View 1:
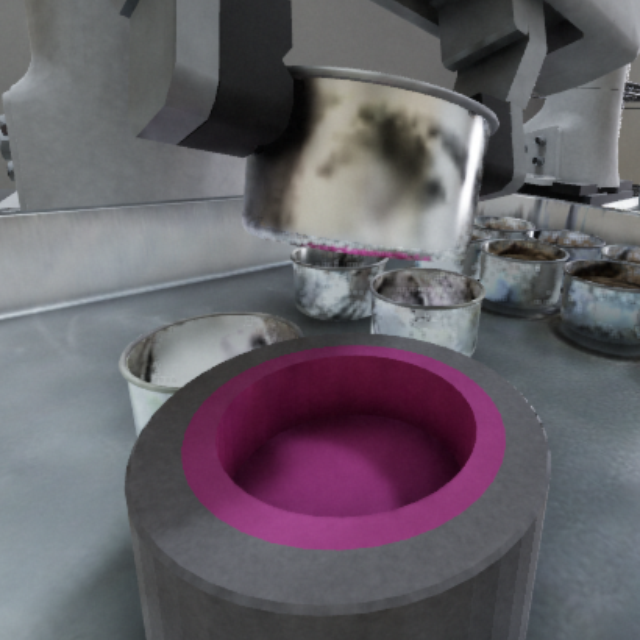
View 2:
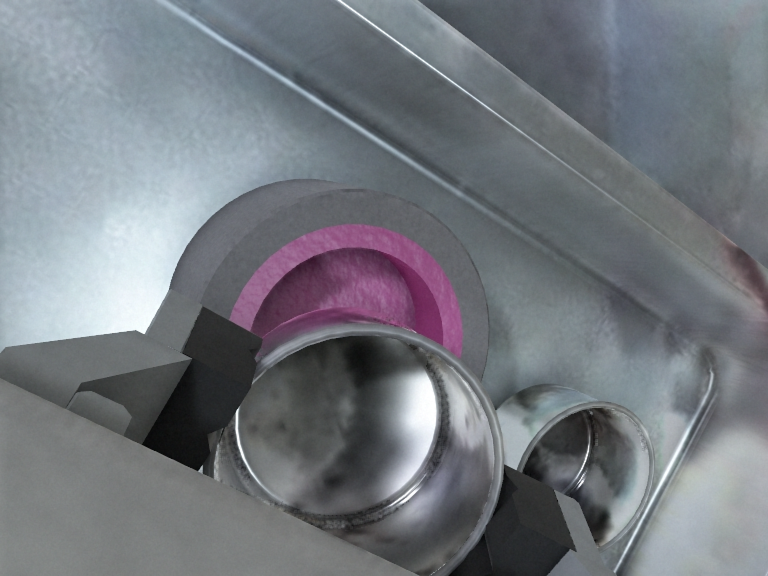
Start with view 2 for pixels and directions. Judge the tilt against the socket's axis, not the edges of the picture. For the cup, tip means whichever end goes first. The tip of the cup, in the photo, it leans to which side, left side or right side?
right
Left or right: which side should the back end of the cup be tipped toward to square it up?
Right
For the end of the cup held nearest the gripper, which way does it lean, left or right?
left
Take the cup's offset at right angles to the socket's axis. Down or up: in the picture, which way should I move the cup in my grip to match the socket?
up
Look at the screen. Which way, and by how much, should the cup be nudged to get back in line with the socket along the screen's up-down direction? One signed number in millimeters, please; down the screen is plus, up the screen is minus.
-3.8 mm
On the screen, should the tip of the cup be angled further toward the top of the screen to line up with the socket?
Yes
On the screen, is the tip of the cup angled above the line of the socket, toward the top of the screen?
No
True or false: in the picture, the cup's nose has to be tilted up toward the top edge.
True
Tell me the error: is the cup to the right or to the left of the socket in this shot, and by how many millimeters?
To the left, 11.1 millimeters
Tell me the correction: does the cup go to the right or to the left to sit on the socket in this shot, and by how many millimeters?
To the right, 11.1 millimeters
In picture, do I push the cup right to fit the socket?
Yes
